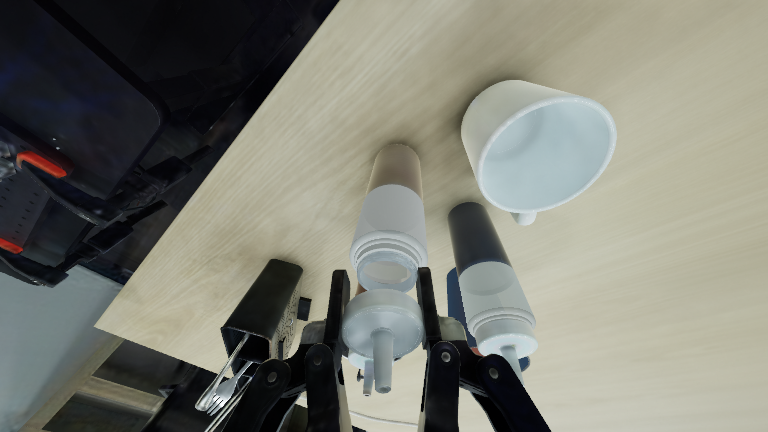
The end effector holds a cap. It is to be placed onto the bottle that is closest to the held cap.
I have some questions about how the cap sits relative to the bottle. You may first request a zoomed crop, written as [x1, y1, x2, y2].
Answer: [240, 192, 480, 432]
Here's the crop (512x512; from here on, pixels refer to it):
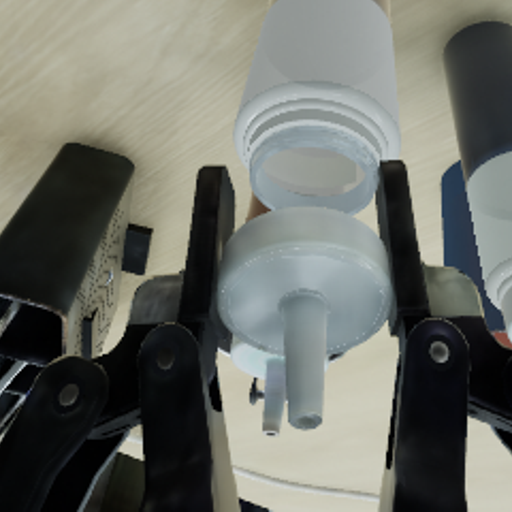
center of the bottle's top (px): [312, 185]
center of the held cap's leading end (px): [304, 266]
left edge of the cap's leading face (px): [220, 263]
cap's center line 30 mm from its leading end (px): [305, 401]
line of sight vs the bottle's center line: 52 degrees
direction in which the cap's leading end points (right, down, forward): [-0.01, -0.47, 0.88]
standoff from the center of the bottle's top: 2.06 cm
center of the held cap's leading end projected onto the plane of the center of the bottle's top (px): [311, 195]
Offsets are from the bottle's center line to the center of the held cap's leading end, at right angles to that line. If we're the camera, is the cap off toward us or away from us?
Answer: away from us
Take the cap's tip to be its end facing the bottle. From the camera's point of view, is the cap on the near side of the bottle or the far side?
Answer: The far side.
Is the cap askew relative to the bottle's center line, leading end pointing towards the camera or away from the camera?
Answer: away
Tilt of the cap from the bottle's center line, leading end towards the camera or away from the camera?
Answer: away
